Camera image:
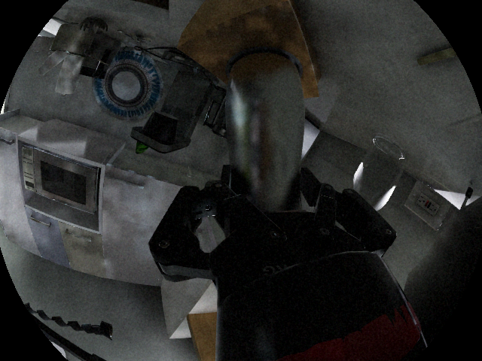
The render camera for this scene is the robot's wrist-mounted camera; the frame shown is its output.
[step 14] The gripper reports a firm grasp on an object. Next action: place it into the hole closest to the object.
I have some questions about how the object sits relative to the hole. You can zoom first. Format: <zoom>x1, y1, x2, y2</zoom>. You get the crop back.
<zoom>70, 0, 370, 300</zoom>
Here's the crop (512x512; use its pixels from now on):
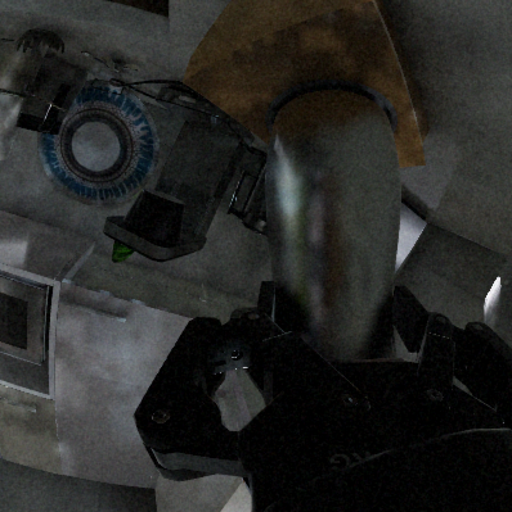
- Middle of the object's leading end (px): [332, 124]
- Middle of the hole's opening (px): [331, 124]
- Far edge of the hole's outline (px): [332, 153]
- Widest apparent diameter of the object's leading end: 111 px
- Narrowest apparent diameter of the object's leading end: 63 px
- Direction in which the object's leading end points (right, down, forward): [0.03, -1.00, 0.02]
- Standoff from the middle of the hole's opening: 6 mm
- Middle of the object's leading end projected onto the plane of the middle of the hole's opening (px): [331, 118]
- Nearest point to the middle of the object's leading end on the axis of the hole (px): [331, 130]
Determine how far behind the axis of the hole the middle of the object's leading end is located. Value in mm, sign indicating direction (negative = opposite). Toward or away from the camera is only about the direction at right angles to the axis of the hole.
-7
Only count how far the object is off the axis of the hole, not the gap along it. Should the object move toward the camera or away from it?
away
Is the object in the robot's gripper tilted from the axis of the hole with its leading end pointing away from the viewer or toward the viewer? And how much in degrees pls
0 degrees
